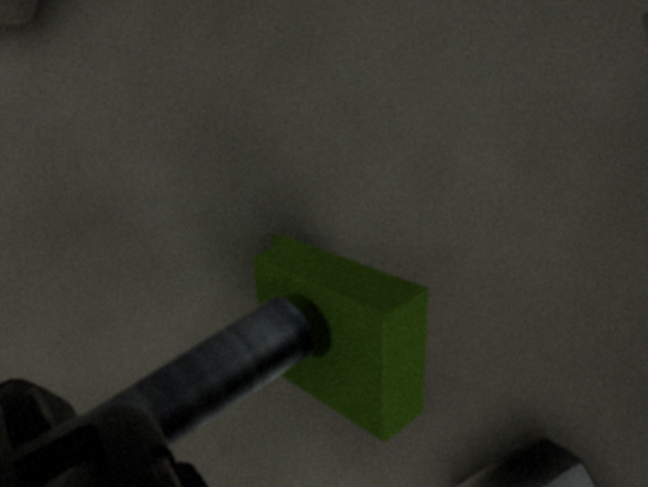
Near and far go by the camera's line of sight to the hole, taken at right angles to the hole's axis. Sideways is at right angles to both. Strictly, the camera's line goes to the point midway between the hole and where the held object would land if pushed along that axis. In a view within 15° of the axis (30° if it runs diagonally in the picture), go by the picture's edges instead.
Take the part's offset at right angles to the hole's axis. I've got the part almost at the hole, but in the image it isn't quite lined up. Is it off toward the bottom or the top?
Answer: top
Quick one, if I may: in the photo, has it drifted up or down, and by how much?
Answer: Up, 1.9 mm
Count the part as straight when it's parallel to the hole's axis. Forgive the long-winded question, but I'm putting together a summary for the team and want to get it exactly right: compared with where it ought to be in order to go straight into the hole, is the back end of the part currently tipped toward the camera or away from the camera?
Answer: Away
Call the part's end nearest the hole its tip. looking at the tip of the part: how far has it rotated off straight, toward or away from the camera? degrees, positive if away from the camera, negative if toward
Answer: -10°
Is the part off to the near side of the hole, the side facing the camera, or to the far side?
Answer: near
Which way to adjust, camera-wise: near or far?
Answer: Far.
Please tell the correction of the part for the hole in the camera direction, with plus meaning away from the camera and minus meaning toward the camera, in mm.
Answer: +2.3 mm
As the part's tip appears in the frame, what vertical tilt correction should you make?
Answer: Tip tilted down
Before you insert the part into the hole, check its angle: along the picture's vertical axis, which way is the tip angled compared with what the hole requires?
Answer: Up
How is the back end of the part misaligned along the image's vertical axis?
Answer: Tilted down
